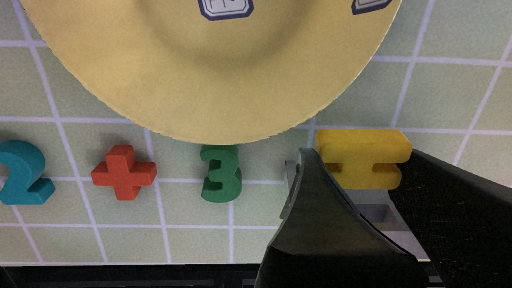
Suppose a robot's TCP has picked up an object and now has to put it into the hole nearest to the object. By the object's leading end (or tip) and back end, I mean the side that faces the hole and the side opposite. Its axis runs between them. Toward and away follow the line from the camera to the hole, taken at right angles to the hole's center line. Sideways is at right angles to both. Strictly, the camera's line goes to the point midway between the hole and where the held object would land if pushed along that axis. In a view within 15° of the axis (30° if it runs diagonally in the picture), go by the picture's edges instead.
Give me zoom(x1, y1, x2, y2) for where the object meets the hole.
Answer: zoom(280, 90, 470, 280)
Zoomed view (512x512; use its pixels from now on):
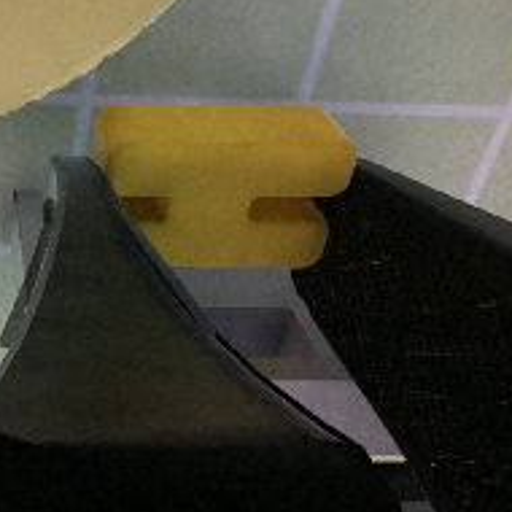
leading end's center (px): (193, 245)
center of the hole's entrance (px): (200, 330)
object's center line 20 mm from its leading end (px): (220, 137)
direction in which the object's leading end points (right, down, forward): [0.01, 0.84, 0.55]
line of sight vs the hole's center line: 50°
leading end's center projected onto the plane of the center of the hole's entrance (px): (176, 335)
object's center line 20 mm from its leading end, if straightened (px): (214, 131)
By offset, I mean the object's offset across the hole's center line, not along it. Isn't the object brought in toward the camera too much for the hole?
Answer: Yes
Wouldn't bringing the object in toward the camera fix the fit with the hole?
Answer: No
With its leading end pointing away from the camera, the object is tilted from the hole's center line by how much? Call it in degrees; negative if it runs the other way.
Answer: 4
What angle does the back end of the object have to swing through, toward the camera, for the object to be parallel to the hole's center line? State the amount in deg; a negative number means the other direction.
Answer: -4
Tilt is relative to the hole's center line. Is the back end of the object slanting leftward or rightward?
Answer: It slants rightward.
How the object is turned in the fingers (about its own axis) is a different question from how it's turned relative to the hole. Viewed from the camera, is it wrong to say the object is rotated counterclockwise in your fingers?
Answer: Yes
